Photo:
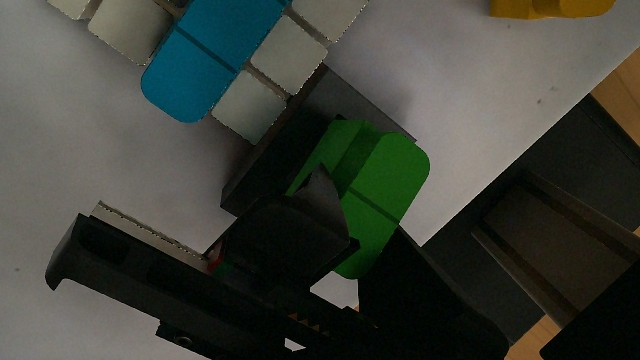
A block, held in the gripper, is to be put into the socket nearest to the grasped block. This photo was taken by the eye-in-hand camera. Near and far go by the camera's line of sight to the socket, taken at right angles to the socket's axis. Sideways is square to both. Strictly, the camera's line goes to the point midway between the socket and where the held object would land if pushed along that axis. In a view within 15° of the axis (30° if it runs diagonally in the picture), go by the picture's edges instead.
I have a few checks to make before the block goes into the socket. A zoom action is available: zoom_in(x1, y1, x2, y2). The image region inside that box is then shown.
zoom_in(220, 90, 460, 330)
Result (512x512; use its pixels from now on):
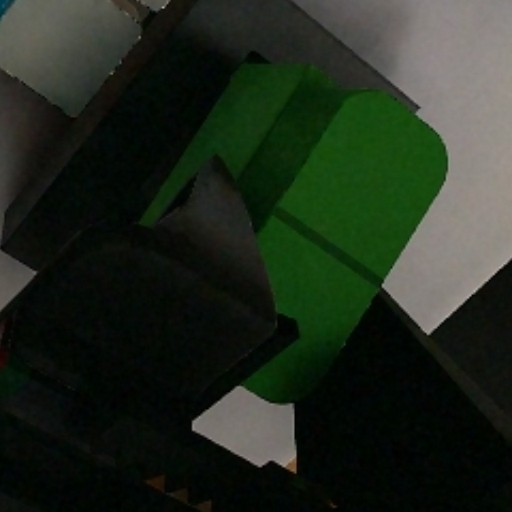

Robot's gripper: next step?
Swing the block's back end 16° left and 9° to the far side, pivoting on its leading end. Shift the block 0.2 cm to the far side. Then push it straight in.
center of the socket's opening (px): [220, 189]
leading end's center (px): [220, 203]
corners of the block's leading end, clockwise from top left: [242, 61], [332, 129], [198, 341], [100, 281]
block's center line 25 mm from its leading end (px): [260, 219]
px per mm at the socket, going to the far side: 3.6
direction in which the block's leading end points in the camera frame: [-0.34, -0.13, 0.93]
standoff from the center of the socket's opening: 1.2 cm
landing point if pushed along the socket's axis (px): [212, 184]
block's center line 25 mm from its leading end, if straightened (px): [238, 248]
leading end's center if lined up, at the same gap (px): [228, 208]
